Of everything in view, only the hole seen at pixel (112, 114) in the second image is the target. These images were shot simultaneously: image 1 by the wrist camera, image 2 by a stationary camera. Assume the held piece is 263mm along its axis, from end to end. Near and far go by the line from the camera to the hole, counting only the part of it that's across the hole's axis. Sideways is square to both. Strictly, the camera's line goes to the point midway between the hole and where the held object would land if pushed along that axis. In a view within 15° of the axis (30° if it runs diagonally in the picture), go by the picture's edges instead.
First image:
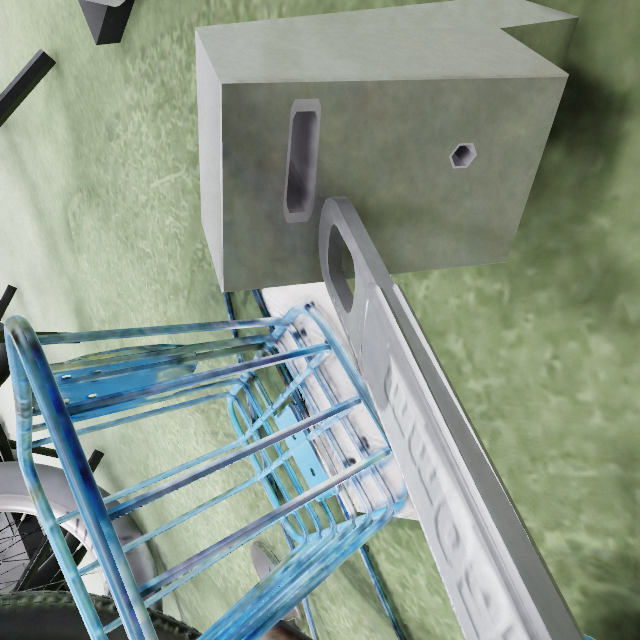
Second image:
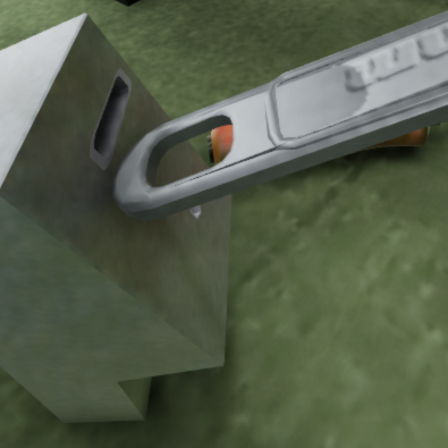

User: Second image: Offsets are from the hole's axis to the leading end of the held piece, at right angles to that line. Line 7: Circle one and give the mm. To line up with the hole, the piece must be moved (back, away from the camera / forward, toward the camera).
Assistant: Back, away from the camera, 7 mm
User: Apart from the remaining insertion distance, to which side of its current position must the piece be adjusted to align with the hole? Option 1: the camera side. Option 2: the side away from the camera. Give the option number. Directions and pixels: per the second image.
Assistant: 2
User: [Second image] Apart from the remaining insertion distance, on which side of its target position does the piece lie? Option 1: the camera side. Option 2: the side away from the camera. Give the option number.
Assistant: 1
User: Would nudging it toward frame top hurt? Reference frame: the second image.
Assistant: No
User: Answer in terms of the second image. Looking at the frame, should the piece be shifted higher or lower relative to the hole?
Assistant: Higher
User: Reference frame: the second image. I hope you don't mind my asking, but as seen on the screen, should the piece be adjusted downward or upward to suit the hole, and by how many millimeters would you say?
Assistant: Upward, 16 mm
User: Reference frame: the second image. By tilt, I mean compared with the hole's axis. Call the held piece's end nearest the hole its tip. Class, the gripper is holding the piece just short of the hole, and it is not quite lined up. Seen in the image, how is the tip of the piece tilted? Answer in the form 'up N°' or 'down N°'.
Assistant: down 2.8°
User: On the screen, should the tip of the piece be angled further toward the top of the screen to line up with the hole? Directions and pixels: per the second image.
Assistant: Yes
